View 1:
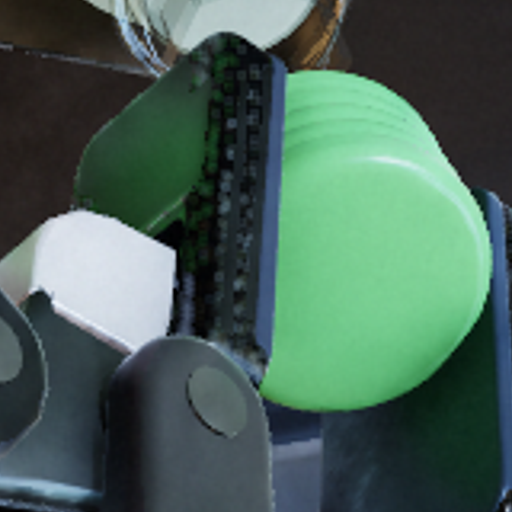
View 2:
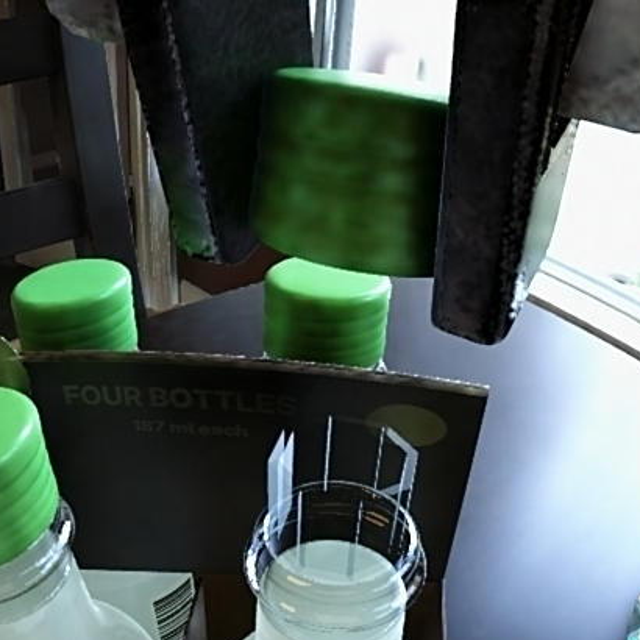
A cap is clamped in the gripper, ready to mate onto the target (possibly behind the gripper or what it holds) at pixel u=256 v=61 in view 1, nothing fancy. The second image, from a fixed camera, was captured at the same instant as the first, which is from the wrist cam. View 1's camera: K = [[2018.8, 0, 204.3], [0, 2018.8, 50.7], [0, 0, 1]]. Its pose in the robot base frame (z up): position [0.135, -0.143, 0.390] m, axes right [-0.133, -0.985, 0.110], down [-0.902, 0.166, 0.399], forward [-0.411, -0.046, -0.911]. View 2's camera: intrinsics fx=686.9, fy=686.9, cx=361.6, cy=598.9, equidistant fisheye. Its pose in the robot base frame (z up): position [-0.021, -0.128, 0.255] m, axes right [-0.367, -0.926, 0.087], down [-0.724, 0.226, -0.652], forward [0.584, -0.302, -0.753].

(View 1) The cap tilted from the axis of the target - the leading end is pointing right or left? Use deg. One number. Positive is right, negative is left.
-4.3

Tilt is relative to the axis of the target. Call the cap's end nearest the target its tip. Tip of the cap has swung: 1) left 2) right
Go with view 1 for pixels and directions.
1

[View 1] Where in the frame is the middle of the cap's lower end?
(301, 194)

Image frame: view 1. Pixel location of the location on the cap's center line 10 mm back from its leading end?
(328, 246)

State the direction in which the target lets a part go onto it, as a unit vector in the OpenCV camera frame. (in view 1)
[-0.11, -0.40, 0.91]

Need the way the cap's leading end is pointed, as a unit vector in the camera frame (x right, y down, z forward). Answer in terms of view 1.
[-0.18, -0.38, 0.91]

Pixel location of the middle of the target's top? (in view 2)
(344, 456)

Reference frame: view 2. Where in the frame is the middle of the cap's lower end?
(364, 237)

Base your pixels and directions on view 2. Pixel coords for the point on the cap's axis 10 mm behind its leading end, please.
(379, 151)

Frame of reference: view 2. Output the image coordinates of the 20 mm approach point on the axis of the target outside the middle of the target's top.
(356, 322)

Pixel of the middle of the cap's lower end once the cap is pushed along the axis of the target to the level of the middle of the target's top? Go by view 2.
(344, 454)

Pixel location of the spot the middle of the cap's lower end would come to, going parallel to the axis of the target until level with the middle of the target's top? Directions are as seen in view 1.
(256, 58)

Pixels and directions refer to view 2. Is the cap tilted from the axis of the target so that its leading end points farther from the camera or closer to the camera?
closer

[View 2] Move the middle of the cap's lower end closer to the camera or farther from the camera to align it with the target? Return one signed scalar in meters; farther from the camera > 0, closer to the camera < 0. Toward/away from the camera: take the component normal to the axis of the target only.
-0.0004
